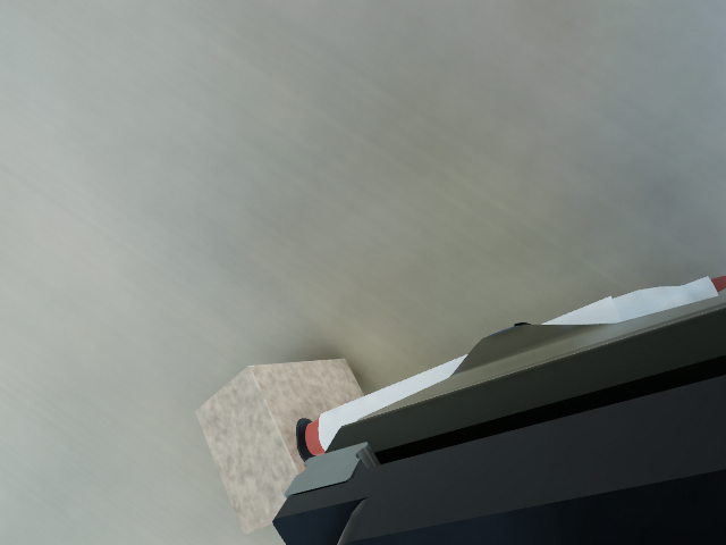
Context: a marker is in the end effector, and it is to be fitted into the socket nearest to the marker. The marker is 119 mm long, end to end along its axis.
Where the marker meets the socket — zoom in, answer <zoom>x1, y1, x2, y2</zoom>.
<zoom>260, 400, 380, 520</zoom>
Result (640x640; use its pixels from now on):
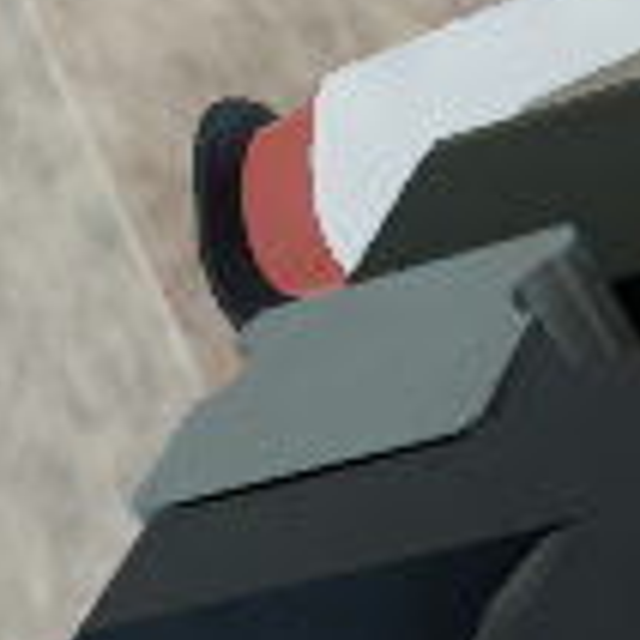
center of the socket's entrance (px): [290, 237]
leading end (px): [285, 219]
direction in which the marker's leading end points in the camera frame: [-0.83, 0.42, 0.38]
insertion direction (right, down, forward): [-0.70, 0.59, 0.40]
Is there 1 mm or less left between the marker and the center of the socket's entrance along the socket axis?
no
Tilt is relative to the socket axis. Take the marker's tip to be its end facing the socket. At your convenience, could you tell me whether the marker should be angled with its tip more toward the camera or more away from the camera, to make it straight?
Away
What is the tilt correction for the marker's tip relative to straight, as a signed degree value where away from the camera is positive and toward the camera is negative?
+3°
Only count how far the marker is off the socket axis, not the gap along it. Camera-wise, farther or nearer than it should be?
Nearer
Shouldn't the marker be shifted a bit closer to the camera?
No
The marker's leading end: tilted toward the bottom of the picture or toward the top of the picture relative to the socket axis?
up
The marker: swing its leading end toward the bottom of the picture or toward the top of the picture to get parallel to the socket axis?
down
